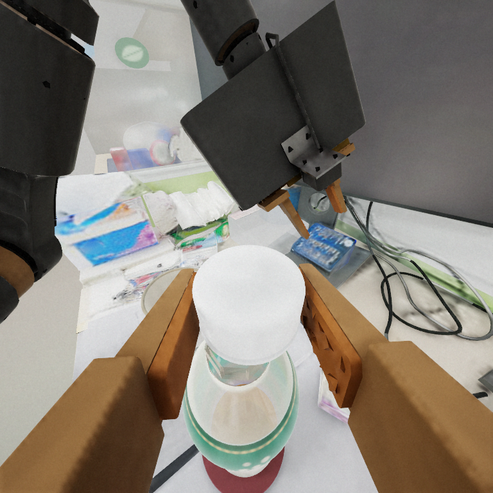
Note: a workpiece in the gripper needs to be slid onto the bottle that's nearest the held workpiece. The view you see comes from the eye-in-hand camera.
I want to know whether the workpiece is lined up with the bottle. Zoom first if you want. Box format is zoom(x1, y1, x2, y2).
zoom(160, 280, 320, 440)
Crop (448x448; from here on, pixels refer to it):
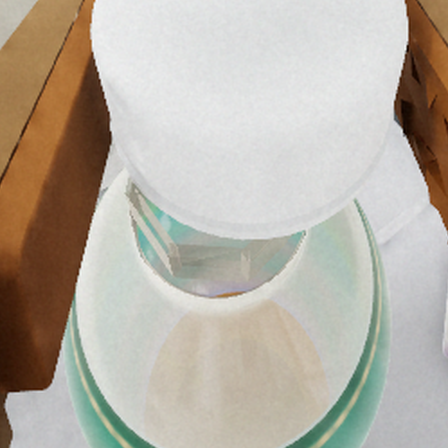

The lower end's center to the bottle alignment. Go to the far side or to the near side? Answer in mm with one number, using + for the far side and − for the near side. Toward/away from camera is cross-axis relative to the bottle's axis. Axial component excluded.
1.9

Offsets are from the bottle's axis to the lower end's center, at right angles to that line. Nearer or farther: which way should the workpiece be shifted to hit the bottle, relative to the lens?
Farther
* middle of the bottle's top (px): (217, 161)
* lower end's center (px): (250, 89)
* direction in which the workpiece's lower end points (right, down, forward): [0.02, 0.79, 0.62]
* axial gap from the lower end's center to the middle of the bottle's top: 19.6 mm
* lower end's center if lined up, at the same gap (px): (210, 77)
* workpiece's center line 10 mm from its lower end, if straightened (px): (250, 32)
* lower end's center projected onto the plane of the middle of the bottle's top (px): (250, 173)
